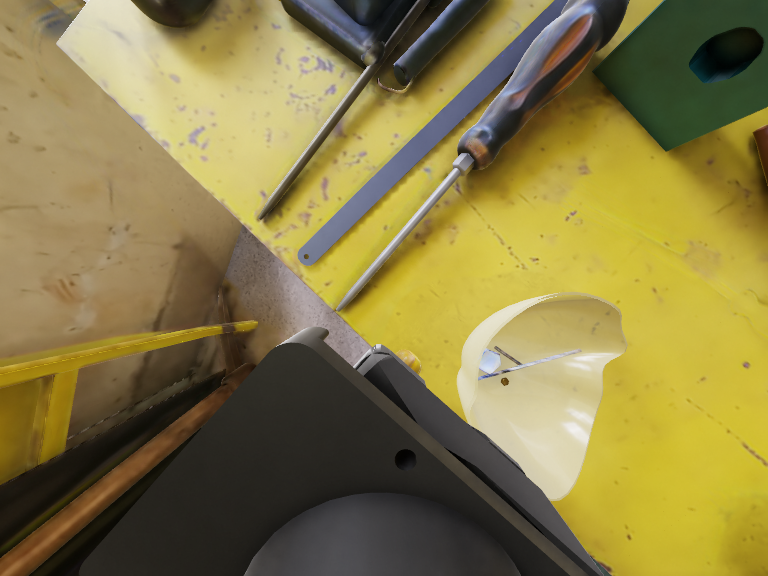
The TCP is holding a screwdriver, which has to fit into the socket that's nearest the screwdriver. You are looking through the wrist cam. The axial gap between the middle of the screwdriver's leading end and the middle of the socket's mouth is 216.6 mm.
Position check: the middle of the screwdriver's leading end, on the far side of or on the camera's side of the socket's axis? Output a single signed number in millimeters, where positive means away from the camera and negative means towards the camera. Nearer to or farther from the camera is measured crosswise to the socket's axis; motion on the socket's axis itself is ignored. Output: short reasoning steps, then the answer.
Leading end at [414, 355], socket at [722, 57]
Gap along the axis ≈ 216.6 mm
Pushed straight in, it lands at [697, 85]
Its miss has a component of 38.3 px away from the camera
Scale that way ≈ 2.96 px/mm
Offset = 38.3 / 2.96 = 12.9 mm
=> 12.9
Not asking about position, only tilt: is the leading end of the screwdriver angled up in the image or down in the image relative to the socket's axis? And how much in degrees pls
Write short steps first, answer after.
Leading end at [414, 355]
10 mm back along its center line: [403, 367]
If it were straight, that would be at [402, 367]
The difference has a component of 1.3 px down in the image
At about 1.73 px/mm, that's 1.3 / 1.73 = 0.8 mm
Its back end leans asin(0.8 / 10) = 5° that way, so its leading end points up in the image
=> 5° up
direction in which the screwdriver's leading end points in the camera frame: [0.66, -0.75, -0.05]
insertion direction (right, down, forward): [0.71, -0.70, -0.06]
